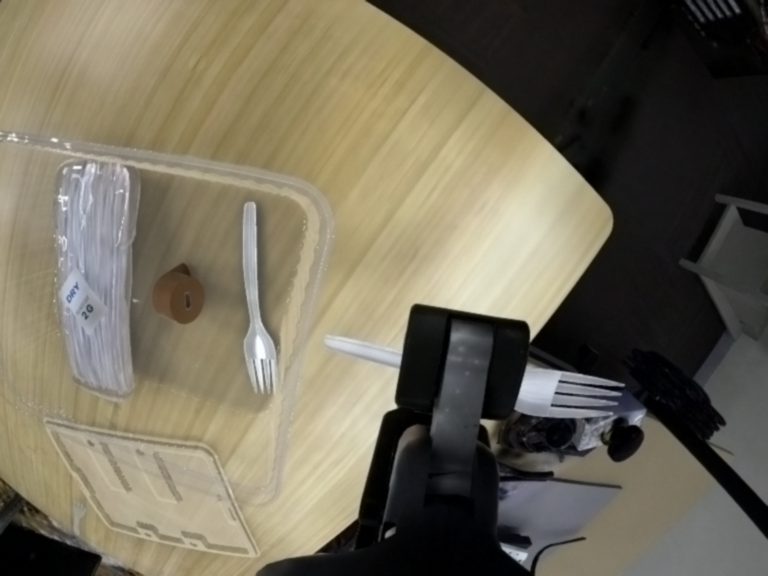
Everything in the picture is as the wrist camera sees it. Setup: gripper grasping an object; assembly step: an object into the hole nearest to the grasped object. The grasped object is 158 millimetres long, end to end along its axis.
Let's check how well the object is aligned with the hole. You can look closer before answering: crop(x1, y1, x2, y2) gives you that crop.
crop(140, 180, 430, 470)
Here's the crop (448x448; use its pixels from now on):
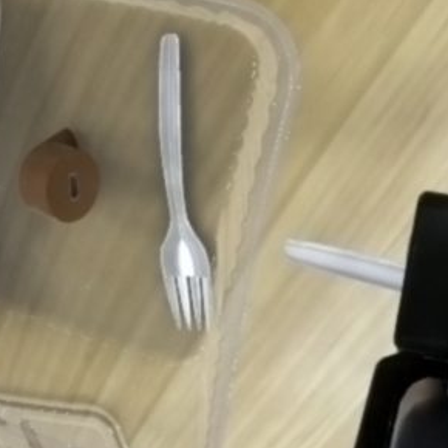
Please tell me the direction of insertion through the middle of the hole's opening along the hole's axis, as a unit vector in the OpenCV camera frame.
[-0.94, -0.18, 0.30]
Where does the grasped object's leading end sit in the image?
(284,248)
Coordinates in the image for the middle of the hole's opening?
(74,186)
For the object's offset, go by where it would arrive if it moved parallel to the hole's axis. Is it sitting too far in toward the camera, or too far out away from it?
Too far in toward the camera
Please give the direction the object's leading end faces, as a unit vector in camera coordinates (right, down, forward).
[-0.94, -0.16, 0.29]
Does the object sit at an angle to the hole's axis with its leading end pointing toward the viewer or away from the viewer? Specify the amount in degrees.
0.3° toward
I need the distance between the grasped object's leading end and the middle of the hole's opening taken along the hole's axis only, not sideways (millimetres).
113.4
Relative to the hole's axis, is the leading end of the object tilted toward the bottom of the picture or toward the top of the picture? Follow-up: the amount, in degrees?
1.1° down
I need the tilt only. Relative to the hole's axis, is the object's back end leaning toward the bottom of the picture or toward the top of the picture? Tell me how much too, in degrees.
1.1° up
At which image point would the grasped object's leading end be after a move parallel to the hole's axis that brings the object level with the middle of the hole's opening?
(70,184)
